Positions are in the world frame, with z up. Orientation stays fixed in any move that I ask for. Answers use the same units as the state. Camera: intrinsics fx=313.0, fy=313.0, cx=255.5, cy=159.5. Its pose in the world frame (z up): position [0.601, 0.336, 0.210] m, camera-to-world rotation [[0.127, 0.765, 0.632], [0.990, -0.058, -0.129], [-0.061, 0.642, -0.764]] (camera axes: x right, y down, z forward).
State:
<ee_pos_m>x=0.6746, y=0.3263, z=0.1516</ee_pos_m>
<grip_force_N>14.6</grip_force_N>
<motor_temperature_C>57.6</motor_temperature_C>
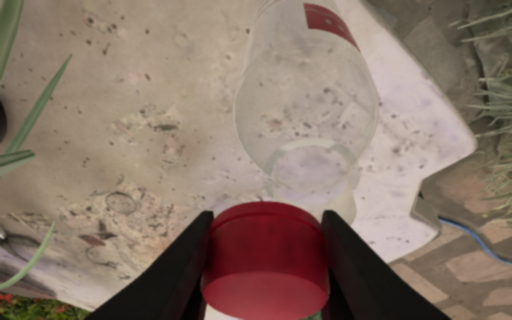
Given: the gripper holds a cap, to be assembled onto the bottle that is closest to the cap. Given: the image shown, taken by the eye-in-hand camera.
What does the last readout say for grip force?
14.6 N
